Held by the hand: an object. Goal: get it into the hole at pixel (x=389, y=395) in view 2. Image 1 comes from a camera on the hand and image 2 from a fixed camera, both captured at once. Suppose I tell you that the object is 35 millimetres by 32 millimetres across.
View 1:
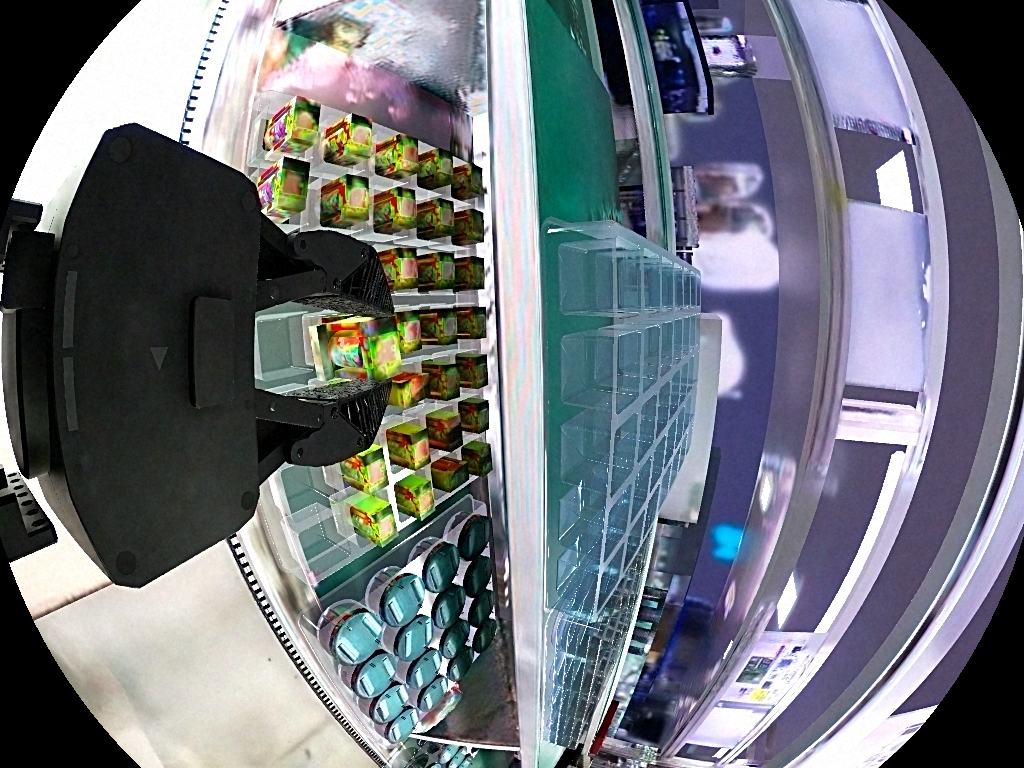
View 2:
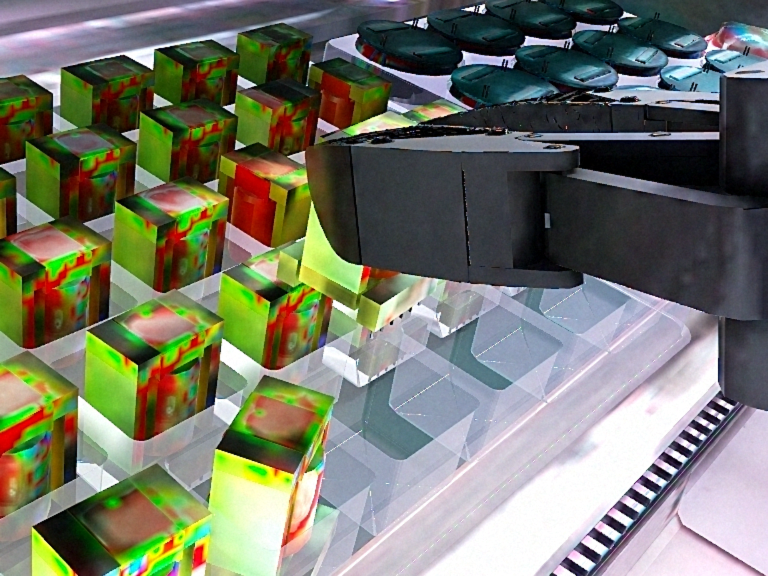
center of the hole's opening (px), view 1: (287, 345)
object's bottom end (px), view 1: (332, 346)
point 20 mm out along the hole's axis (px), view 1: (301, 345)
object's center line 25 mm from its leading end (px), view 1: (355, 347)
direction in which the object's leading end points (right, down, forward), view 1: [-0.88, -0.08, 0.48]
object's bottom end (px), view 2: (354, 298)
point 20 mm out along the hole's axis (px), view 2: (402, 340)
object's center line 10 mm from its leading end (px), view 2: (360, 269)
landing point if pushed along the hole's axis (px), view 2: (343, 354)
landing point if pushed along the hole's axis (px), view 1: (315, 346)
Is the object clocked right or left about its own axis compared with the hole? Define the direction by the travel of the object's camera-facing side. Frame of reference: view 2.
right
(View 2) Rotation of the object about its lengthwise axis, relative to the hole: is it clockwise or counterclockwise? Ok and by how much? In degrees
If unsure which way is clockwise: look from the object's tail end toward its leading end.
5 degrees counterclockwise
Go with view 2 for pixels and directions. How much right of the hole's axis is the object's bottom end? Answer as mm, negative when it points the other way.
-16.2
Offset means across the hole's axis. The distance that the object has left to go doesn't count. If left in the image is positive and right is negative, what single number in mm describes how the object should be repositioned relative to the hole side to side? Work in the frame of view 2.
-16.2 mm
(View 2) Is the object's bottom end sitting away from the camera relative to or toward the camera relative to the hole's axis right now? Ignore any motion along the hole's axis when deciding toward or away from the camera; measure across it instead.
away
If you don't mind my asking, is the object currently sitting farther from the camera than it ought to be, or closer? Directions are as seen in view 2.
farther
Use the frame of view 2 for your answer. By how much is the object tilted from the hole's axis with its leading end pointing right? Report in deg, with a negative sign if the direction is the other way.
0
